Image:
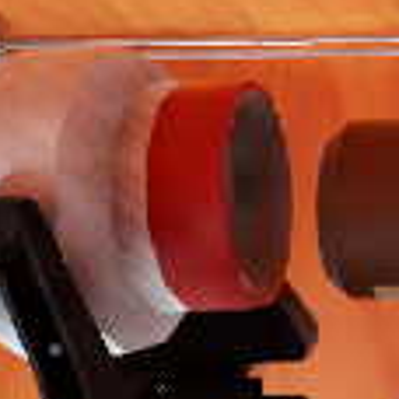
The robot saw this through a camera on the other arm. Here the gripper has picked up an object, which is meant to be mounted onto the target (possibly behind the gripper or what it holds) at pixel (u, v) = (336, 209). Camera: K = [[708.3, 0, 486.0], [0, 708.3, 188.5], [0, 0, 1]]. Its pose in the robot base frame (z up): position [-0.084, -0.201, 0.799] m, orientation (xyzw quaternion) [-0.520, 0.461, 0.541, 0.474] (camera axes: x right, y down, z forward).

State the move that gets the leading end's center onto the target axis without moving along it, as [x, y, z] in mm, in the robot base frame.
[-4.4, 2.1, 0.0]
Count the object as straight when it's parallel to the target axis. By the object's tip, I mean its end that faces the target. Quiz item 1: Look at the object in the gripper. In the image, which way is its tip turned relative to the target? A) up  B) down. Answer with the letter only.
A
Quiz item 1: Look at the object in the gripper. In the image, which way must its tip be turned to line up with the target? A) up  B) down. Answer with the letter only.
B
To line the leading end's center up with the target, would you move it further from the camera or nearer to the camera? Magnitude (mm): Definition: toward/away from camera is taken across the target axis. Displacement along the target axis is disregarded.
Hard to tell from this view: probably between 0.0 mm and 16.0 mm further. A closer look or another angle would help.
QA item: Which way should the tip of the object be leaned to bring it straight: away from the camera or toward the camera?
The tip should be leaned 2° toward the camera.
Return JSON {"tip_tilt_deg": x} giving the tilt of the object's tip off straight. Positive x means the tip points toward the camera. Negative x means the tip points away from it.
{"tip_tilt_deg": -2}
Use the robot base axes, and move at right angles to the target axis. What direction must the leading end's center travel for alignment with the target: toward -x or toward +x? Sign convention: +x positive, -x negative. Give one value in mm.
-4.4
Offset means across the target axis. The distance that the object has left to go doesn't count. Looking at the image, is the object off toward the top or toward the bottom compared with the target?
It's off toward the top of the image.
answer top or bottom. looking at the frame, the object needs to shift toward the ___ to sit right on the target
bottom
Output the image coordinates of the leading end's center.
x=263, y=193
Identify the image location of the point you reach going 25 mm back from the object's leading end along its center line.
x=164, y=198
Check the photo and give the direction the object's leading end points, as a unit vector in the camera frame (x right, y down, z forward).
[1.00, -0.05, 0.01]
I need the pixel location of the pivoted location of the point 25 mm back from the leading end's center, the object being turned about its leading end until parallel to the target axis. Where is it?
x=166, y=194
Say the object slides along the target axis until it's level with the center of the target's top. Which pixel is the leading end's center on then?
x=333, y=193
